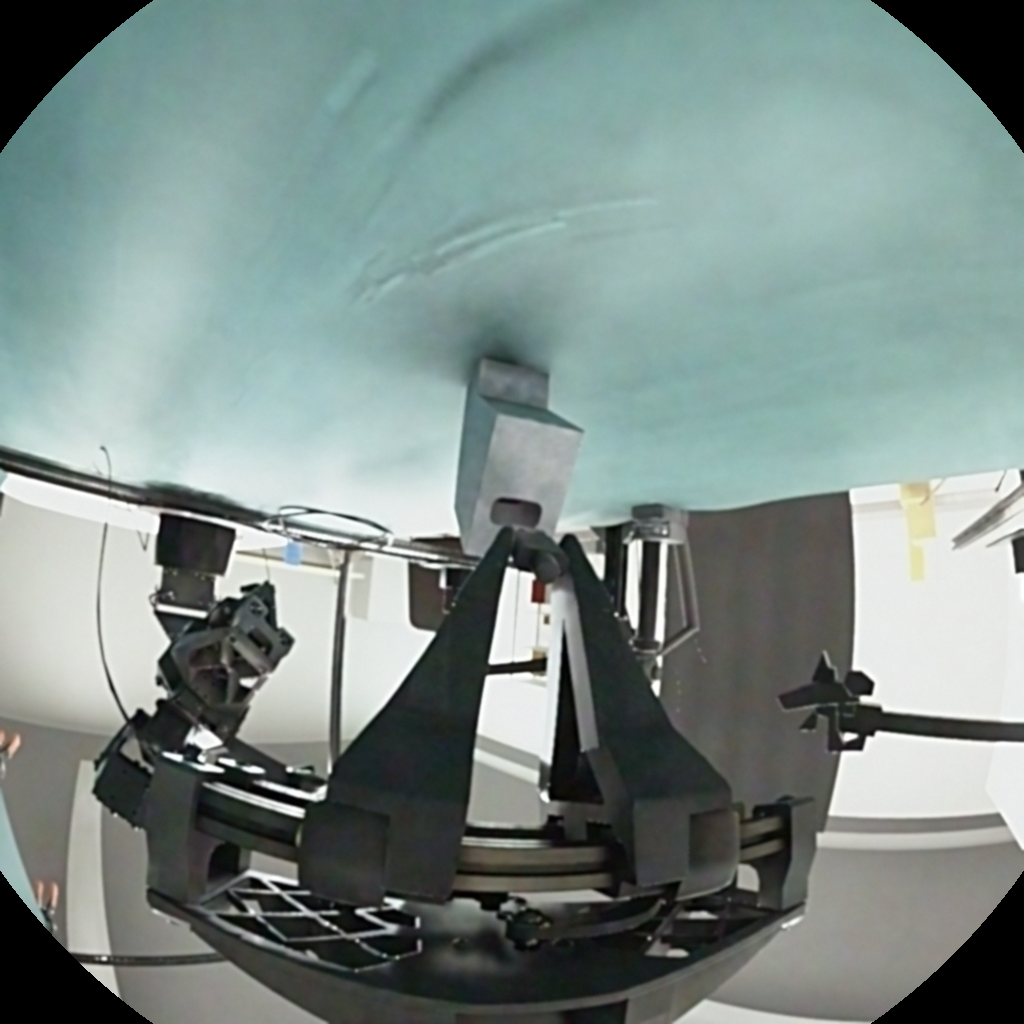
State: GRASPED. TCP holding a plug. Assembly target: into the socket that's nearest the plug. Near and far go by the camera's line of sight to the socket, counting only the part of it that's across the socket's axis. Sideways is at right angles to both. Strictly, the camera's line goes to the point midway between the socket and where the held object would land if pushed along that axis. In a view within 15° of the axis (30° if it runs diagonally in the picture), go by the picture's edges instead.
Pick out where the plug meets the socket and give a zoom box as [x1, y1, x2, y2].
[440, 460, 610, 630]
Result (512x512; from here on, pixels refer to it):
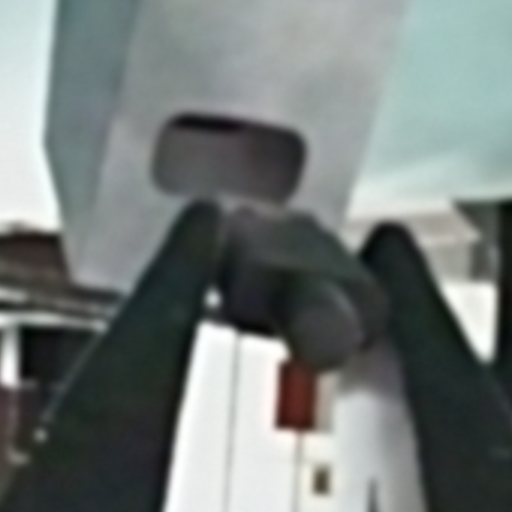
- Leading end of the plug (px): [258, 221]
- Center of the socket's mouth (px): [229, 161]
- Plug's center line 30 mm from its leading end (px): [307, 312]
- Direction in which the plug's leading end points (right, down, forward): [-0.11, -0.21, 0.97]
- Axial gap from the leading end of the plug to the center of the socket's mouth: 3.8 mm
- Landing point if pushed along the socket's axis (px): [249, 206]
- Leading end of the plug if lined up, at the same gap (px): [238, 175]
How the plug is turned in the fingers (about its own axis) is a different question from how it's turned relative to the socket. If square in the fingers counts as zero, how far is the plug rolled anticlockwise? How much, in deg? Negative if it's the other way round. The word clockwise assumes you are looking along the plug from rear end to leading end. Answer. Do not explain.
-1.4
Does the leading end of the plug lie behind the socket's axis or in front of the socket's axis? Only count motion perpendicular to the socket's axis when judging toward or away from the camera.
Behind
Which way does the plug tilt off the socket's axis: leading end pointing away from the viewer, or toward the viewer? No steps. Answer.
Away
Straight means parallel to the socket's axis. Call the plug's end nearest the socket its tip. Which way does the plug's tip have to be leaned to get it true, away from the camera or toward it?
Toward
